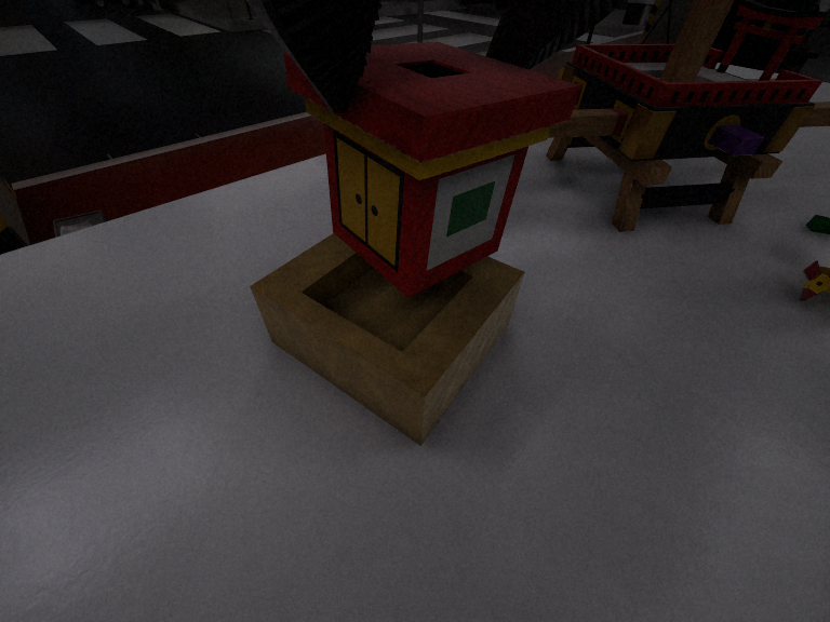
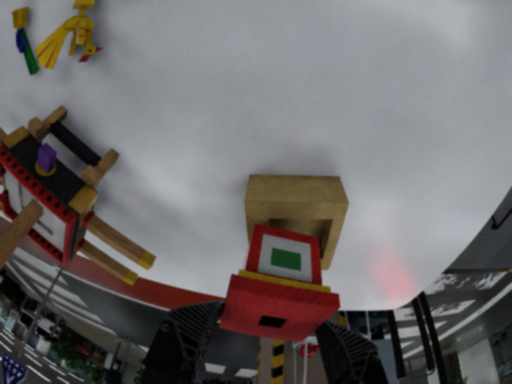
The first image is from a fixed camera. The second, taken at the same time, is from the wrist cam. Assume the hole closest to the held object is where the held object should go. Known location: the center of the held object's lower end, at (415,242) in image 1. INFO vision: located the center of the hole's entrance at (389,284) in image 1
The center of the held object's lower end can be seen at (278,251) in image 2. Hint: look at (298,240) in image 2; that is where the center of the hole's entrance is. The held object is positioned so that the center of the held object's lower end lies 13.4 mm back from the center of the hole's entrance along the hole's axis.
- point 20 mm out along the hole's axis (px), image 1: (388,248)
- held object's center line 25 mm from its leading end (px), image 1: (420,191)
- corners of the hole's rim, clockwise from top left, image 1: (300,292), (381,234), (473,276), (401,352)
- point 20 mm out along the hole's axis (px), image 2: (299,258)
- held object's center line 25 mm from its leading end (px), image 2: (276,274)
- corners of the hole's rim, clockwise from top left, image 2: (267,218), (333,219), (322,258), (268,258)
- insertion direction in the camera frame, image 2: [0.08, -0.60, 0.80]
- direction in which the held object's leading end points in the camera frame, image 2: [0.13, -0.56, 0.82]
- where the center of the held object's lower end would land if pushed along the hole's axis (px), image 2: (278,239)
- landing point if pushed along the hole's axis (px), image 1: (414,265)
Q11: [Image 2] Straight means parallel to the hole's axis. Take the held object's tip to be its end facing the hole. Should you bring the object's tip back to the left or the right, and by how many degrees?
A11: The left, 2°
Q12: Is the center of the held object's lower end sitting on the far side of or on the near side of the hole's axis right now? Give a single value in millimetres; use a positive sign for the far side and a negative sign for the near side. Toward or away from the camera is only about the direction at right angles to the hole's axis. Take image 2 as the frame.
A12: -2.4
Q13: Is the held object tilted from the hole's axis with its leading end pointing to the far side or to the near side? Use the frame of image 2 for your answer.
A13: far side
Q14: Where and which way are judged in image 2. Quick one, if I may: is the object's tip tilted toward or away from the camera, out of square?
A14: Away
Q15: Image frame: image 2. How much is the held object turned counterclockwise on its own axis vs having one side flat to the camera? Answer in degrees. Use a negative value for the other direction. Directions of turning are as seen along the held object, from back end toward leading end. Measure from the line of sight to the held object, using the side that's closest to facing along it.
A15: -13
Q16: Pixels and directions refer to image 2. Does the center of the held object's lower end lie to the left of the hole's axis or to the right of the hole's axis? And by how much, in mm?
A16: 17.9 mm left
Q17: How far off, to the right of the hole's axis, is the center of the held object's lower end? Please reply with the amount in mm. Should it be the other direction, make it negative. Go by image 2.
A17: -17.9
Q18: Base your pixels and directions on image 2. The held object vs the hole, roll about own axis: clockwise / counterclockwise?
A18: clockwise
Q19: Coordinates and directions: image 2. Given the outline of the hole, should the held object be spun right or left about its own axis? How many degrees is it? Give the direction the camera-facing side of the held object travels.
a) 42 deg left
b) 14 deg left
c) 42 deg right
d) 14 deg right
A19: b
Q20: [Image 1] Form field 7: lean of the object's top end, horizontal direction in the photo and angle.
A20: Right, 3°
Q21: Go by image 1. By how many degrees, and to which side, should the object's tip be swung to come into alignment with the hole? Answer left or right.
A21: 3 degrees, right
